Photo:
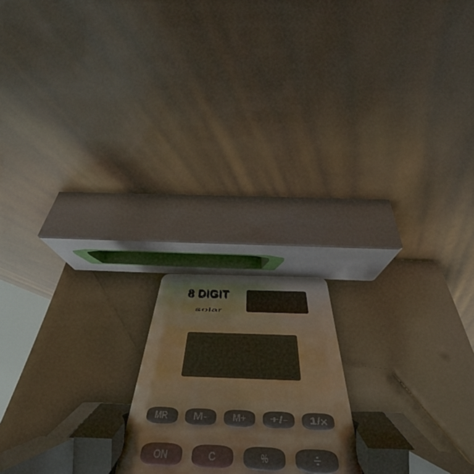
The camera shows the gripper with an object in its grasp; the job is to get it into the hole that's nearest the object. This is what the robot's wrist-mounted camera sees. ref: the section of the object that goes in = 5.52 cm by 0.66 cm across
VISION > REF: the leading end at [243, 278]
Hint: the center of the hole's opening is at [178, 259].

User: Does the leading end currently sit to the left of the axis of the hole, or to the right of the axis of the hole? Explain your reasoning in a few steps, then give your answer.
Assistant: Leading end at [243, 278], hole at [178, 259]
Gap along the axis ≈ 0.9 mm
Pushed straight in, it lands at [243, 275]
Its miss has a component of 66.4 px to the right
Scale that way ≈ 3.03 px/mm
Offset = 66.4 / 3.03 = 21.9 mm
Answer: right
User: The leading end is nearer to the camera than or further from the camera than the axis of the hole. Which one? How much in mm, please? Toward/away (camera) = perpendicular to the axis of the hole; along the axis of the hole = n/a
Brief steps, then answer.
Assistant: Leading end at [243, 278], hole at [178, 259]
Gap along the axis ≈ 0.9 mm
Pushed straight in, it lands at [243, 275]
Its miss has a component of 9.3 px further from the camera
Scale that way ≈ 1.33 px/mm
Offset = 9.3 / 1.33 = 7.0 mm
Answer: 7.0 mm further
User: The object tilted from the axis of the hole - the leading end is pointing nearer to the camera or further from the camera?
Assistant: further
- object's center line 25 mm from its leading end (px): [241, 352]
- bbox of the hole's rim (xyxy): [90, 250, 269, 268]
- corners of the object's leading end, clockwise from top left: [165, 272], [325, 276], [322, 283], [168, 280]
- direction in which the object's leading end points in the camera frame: [0.04, -0.76, 0.65]
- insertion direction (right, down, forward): [0.05, -0.84, 0.53]
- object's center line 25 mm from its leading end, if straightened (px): [240, 355]
